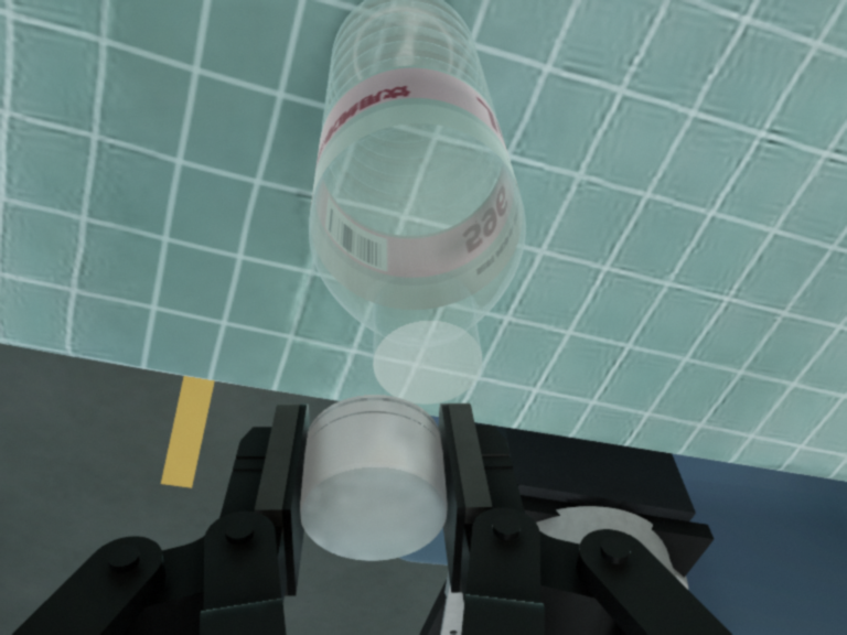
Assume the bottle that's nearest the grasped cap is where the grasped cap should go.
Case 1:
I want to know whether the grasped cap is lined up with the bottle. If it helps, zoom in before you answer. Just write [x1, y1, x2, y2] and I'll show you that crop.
[180, 225, 590, 635]
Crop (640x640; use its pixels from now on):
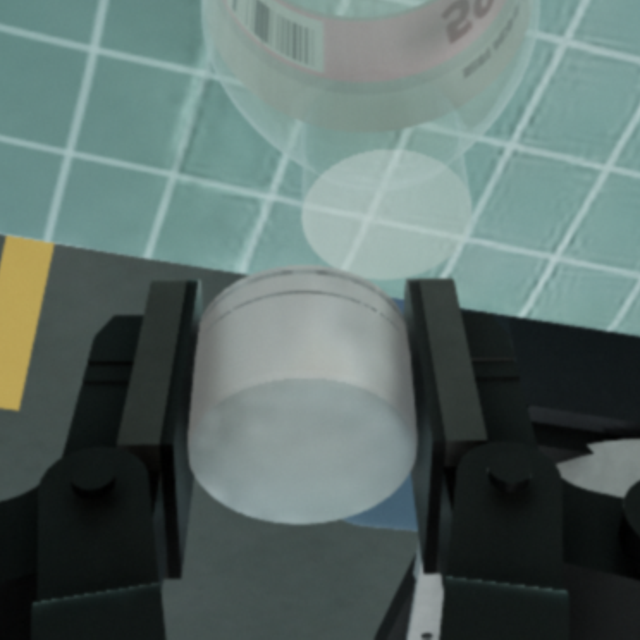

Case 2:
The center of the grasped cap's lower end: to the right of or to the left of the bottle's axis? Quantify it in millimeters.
13.2 mm left

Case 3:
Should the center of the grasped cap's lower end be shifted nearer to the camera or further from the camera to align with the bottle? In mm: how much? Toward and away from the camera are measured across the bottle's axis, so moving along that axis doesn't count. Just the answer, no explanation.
9.0 mm nearer

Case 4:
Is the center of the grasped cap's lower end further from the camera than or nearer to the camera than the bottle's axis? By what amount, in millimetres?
9.0 mm further
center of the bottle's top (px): (387, 217)
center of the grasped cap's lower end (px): (303, 341)
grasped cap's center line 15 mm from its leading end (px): (302, 422)
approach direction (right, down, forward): [-0.05, -0.60, 0.80]
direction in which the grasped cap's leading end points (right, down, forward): [-0.05, -0.60, 0.80]
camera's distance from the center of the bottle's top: 18.9 cm
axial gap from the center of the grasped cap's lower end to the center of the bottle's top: 16.7 mm
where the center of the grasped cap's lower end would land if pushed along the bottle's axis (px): (303, 264)
